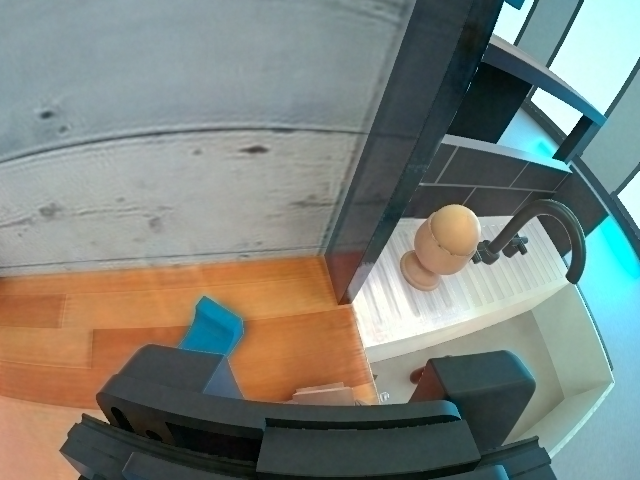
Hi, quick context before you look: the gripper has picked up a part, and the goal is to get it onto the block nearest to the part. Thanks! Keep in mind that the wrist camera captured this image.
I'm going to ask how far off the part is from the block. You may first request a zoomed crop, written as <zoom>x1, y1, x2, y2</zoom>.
<zoom>280, 360, 390, 470</zoom>
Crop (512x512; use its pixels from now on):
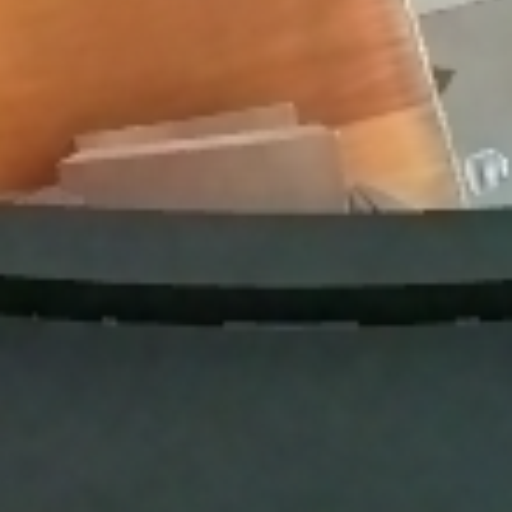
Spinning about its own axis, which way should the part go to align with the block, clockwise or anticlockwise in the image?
It should go anticlockwise.
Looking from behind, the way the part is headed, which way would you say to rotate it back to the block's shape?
Counterclockwise.
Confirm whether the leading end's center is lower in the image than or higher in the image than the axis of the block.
Lower
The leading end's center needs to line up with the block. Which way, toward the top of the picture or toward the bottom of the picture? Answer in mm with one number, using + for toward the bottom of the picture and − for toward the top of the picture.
-3.8
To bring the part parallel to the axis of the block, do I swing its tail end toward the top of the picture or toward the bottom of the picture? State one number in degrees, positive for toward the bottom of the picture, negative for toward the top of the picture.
-9
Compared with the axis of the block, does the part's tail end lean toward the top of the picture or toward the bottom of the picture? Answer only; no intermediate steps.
Down
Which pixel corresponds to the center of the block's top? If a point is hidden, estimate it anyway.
(205, 223)
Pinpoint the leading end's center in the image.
(216, 248)
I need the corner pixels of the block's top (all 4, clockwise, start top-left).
(70, 134), (296, 100), (339, 305), (107, 349)
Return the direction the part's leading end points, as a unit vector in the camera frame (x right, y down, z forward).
[0.03, 0.46, 0.89]
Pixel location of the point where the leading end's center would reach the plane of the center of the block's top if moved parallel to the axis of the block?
(202, 250)
